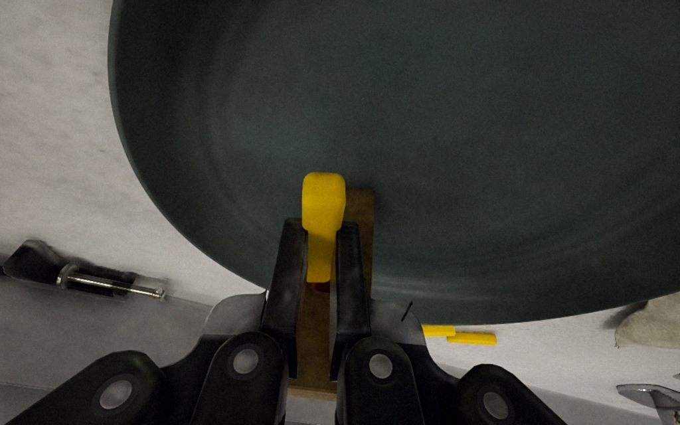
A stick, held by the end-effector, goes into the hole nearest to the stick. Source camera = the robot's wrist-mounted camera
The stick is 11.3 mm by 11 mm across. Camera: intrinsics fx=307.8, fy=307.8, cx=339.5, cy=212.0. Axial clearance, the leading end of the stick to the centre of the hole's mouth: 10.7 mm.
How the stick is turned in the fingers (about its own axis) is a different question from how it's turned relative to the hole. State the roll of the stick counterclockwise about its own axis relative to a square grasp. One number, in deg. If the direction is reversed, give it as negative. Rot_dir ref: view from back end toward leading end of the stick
3
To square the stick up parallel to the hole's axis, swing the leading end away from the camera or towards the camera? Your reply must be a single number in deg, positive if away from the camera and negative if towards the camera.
-1
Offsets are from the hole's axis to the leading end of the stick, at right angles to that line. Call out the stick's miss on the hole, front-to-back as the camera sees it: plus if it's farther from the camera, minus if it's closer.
-2 mm
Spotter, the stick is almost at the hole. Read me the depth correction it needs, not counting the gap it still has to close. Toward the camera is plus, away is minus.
-2 mm
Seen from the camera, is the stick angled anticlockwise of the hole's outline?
Yes
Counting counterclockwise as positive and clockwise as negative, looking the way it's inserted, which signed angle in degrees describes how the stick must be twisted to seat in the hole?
-7°
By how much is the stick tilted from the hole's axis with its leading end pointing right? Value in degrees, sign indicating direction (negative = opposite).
0
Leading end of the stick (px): [316, 270]
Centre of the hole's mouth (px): [327, 278]
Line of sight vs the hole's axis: 23°
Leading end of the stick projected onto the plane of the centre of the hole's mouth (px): [315, 281]
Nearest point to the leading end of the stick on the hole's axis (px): [329, 267]
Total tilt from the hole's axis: 1°
